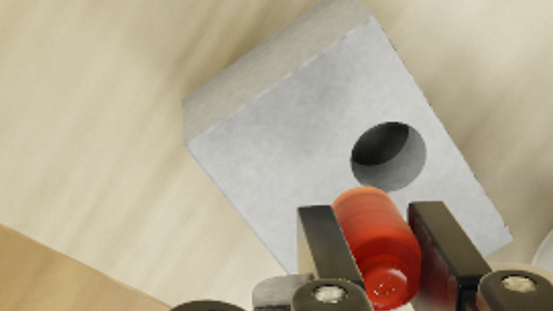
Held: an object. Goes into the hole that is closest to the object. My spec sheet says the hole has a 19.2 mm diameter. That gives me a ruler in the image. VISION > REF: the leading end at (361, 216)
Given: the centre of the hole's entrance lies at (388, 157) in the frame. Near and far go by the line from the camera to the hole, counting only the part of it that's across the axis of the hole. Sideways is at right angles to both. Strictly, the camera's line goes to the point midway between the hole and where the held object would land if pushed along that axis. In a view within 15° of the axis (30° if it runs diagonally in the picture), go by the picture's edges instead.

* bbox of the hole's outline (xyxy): [350, 121, 426, 192]
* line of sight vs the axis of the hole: 27.6°
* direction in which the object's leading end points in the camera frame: [-0.03, -0.47, 0.88]
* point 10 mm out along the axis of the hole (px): (398, 174)
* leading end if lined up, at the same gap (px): (413, 200)
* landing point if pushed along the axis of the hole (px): (341, 172)
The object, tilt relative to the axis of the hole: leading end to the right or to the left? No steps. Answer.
right
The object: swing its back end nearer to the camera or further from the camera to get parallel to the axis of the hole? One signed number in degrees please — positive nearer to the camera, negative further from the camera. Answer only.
0.0
